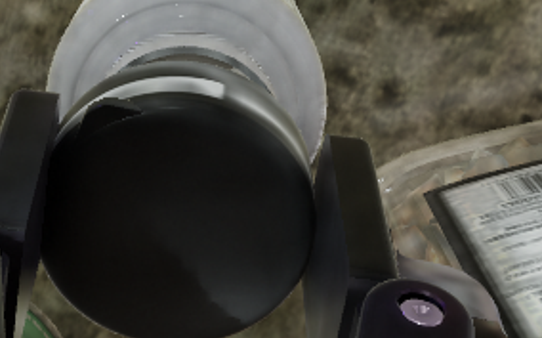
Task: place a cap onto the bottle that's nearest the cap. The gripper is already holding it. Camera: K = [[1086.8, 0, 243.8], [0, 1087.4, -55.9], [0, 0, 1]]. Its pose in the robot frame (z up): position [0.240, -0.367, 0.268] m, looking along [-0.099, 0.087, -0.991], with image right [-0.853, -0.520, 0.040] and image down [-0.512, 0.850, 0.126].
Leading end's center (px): [179, 178]
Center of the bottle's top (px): [184, 145]
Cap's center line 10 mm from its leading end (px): [175, 216]
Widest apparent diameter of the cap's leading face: 264 px
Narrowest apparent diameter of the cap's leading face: 229 px
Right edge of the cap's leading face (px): [311, 186]
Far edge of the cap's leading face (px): [174, 289]
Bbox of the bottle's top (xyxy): [82, 45, 285, 242]
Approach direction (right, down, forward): [-0.04, -0.13, 0.99]
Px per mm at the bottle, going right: 6.4
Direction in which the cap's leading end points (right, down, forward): [0.00, -0.33, 0.94]
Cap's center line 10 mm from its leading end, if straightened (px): [178, 202]
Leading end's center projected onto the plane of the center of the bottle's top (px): [180, 167]
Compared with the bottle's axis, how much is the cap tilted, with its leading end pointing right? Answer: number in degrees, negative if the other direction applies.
2
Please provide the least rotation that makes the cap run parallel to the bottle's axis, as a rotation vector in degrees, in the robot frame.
[12, 4, 0]
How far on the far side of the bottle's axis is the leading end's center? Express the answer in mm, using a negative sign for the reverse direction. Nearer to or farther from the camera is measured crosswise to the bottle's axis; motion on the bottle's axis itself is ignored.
4
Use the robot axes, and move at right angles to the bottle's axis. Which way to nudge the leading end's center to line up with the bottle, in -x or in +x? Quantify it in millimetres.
+x, 1 mm
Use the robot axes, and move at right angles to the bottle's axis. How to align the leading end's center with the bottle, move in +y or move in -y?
-y
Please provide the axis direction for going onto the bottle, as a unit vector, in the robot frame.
[0.00, 0.00, -1.00]
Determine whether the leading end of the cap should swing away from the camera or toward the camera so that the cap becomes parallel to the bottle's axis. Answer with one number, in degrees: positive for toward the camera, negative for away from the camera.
-12
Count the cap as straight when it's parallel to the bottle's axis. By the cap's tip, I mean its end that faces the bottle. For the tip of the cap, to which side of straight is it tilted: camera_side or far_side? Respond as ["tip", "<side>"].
["tip", "camera_side"]
